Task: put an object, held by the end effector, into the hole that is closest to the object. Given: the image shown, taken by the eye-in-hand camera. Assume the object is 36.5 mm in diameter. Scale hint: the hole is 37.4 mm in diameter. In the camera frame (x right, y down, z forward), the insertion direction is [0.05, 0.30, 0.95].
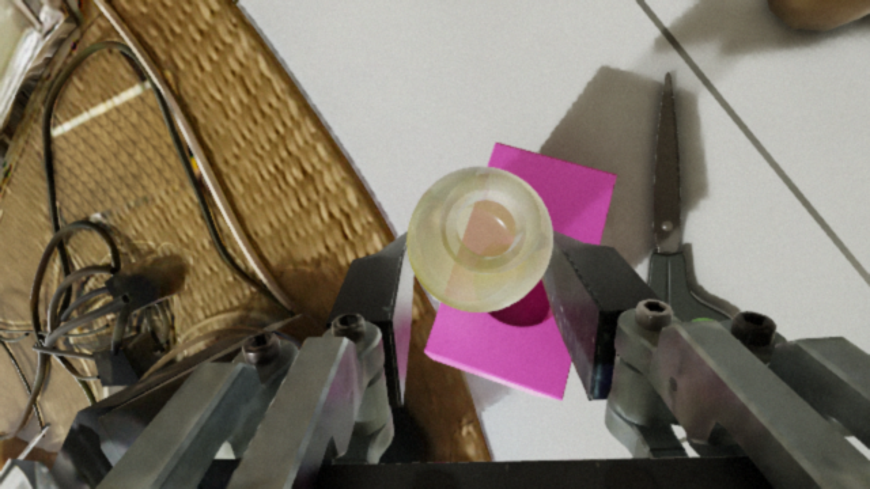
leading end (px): (468, 254)
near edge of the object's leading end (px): (454, 295)
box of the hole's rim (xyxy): [473, 235, 567, 326]
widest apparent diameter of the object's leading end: 86 px
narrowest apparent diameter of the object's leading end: 84 px
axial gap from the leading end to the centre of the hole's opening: 6.0 mm
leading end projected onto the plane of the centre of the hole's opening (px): (467, 258)
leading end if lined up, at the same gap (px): (522, 276)
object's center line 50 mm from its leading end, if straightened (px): (471, 204)

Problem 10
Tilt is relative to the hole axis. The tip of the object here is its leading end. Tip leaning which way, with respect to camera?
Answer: Away from the camera.

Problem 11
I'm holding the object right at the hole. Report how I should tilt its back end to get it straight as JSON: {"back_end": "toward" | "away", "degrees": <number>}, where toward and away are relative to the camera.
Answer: {"back_end": "away", "degrees": 12}

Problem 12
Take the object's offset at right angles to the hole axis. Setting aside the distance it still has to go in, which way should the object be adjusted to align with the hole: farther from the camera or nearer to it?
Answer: Nearer

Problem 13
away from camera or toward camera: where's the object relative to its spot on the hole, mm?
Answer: away from camera, 2.0 mm

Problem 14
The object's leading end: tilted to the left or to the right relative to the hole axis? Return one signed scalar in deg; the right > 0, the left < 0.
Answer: -5

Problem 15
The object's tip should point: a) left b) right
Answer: b

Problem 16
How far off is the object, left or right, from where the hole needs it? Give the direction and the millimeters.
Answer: 22.3 mm left

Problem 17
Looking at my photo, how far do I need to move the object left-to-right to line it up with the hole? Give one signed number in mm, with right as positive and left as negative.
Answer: +22.3 mm
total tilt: 13°
